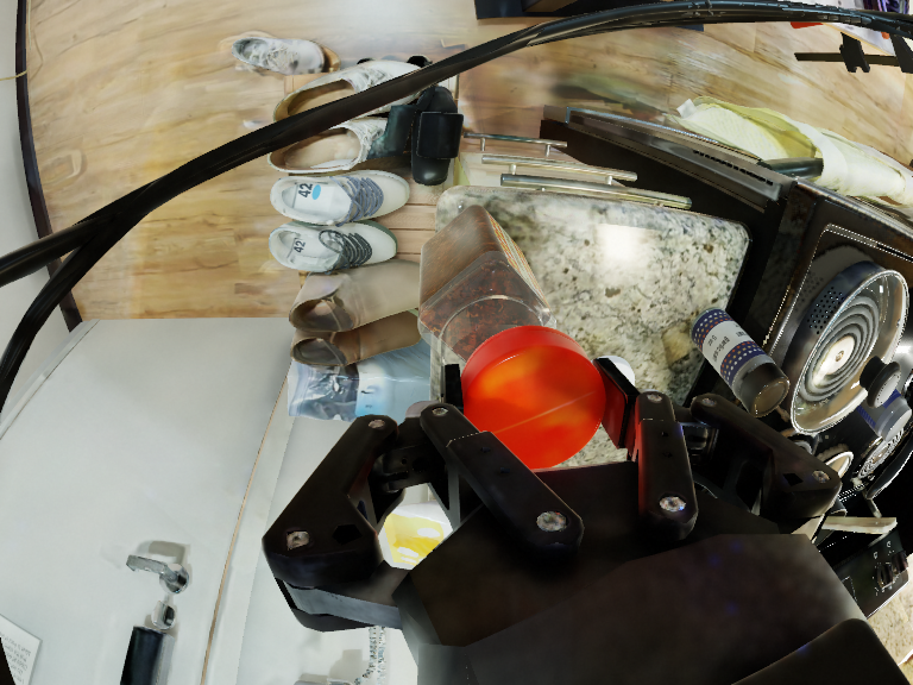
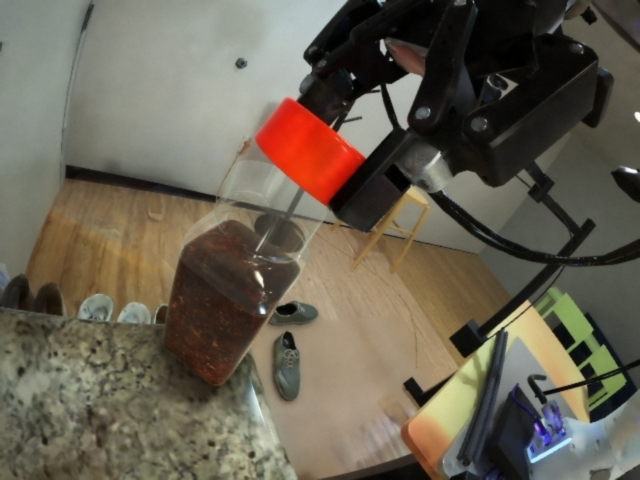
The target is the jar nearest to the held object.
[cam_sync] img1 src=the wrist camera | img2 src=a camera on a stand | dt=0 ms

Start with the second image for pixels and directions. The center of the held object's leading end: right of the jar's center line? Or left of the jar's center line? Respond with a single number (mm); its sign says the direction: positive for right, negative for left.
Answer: 7

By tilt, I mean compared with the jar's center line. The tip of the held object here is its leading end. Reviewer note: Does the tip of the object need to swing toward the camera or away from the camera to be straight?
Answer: The tip needs to swing 10° away from the camera.

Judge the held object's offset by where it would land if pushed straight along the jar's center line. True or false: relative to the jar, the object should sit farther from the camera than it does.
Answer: True

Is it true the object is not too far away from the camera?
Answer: Yes

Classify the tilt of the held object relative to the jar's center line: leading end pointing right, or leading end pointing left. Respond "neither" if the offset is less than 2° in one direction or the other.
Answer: Left

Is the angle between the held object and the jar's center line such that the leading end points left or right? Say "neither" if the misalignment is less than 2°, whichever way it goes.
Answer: Left
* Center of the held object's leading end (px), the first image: [526, 387]
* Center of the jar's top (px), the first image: [499, 372]
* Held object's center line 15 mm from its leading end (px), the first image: [533, 406]
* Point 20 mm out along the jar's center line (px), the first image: [506, 403]
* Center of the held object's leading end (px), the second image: [306, 175]
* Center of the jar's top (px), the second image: [280, 188]
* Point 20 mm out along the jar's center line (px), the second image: [300, 152]
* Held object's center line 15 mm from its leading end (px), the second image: [328, 148]
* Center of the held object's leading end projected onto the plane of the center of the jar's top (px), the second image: [292, 201]
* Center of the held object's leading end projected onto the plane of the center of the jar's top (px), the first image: [520, 366]

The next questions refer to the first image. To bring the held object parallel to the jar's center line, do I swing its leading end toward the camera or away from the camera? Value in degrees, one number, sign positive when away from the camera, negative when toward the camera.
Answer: -14

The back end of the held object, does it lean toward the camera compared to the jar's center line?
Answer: Yes
